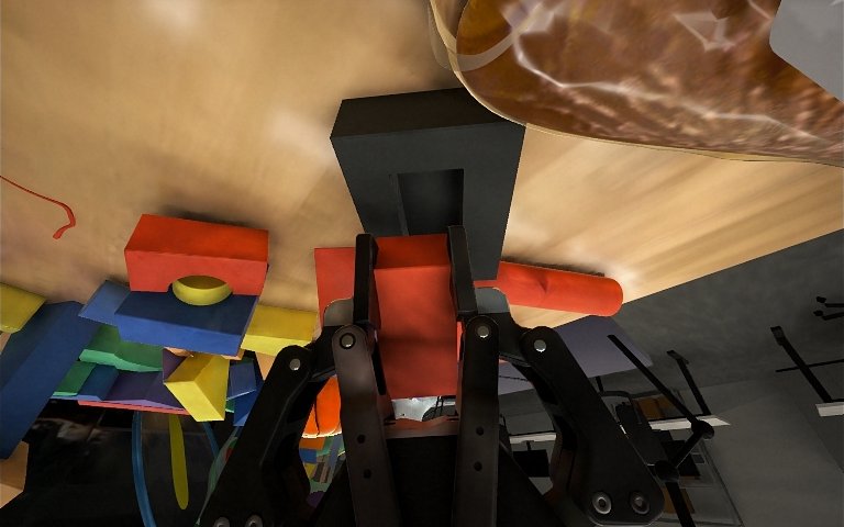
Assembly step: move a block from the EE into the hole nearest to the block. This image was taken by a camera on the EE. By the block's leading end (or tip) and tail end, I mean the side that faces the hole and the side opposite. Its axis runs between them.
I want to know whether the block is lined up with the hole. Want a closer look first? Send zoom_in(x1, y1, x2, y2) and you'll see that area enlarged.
zoom_in(230, 80, 550, 400)
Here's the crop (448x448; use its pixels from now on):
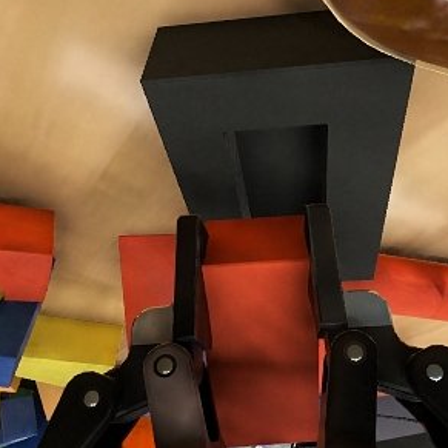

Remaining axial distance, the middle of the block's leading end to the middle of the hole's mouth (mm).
39.1 mm

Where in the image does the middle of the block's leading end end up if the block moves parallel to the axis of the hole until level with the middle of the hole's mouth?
(261, 230)

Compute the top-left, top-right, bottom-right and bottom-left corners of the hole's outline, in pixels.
(223, 132), (328, 123), (325, 252), (250, 256)

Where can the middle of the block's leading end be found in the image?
(260, 303)

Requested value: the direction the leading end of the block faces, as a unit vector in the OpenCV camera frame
[-0.05, -0.43, 0.90]

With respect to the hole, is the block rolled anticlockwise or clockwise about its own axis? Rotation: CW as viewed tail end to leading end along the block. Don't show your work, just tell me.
Clockwise

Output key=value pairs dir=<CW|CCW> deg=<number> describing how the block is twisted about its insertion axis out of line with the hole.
dir=CW deg=3

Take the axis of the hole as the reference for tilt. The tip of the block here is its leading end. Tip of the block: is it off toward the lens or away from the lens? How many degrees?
Away from the lens, 28°

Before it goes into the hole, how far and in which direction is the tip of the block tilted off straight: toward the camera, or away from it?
28° away from the camera

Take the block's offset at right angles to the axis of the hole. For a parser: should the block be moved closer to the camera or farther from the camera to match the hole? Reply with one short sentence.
It should be moved closer to the camera.

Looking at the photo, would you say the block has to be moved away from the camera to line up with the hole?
No

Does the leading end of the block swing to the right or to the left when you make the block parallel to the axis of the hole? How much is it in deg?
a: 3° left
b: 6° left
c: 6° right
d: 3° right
d

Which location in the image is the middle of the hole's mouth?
(282, 202)

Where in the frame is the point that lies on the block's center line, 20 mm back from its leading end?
(261, 332)
